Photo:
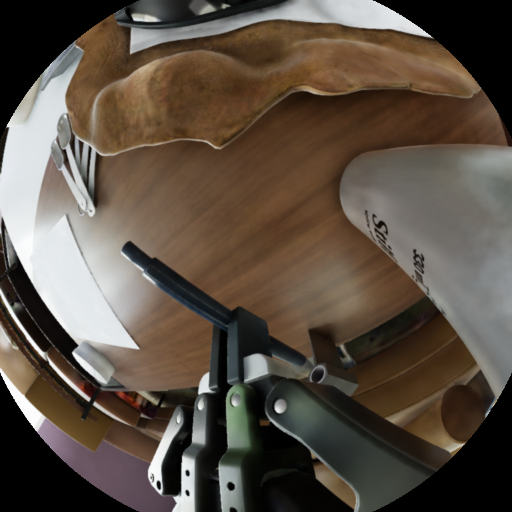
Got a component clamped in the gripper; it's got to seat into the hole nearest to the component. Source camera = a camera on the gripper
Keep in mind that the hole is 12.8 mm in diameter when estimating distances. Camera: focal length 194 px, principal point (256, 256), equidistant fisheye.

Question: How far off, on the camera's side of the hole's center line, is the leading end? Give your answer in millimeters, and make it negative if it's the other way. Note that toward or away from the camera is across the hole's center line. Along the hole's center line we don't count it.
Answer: -1.7

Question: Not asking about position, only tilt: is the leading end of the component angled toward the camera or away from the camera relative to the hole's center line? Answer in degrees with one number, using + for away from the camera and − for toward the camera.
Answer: 17

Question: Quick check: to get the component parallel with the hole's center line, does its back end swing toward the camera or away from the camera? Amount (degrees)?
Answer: away, 17 degrees

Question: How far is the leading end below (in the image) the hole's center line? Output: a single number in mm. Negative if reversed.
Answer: -4.7

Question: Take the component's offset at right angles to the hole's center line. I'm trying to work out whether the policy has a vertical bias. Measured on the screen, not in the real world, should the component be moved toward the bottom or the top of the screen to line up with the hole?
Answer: Bottom

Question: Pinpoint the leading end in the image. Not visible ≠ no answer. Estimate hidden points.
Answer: (313, 366)

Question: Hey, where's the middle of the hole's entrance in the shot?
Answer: (317, 374)

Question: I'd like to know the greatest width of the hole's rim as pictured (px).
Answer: 17 px

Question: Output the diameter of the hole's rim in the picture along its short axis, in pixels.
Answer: 11 px

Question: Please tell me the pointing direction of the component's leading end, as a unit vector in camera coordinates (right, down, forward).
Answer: [0.69, 0.61, 0.40]

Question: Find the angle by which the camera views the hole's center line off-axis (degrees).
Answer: 48 degrees

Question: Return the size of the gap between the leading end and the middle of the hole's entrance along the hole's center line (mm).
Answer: 6.0 mm

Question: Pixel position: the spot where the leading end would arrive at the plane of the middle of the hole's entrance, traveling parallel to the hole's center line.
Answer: (318, 368)
